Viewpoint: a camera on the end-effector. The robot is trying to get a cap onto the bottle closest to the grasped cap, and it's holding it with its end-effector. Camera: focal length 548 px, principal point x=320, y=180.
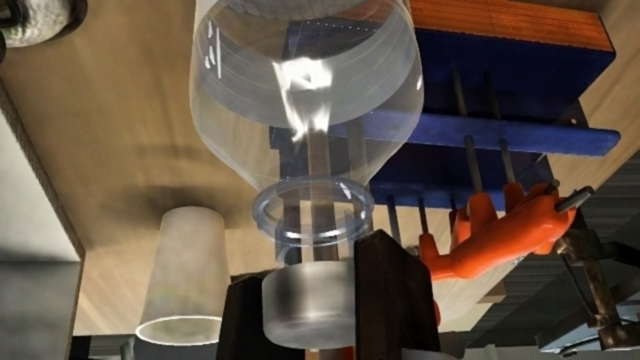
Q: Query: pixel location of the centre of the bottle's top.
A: x=322, y=257
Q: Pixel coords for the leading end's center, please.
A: x=321, y=283
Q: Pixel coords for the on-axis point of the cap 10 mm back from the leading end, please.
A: x=324, y=328
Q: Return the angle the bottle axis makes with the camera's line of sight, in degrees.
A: 67°
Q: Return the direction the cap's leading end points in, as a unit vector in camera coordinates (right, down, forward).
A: [-0.05, -0.86, 0.50]
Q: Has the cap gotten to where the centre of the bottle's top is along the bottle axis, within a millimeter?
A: No
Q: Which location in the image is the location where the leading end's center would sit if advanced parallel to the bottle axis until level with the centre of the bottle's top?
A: x=319, y=250
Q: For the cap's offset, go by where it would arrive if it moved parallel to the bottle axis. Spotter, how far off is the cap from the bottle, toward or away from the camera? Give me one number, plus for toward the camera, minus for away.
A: +4.0 mm
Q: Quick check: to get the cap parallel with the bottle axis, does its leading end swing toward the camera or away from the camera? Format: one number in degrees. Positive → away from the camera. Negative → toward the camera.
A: 1
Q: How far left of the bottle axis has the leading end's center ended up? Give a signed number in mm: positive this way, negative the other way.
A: 0.5
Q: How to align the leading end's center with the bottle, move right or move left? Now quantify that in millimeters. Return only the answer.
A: Right, 0.5 mm
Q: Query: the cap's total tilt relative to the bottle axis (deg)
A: 1°
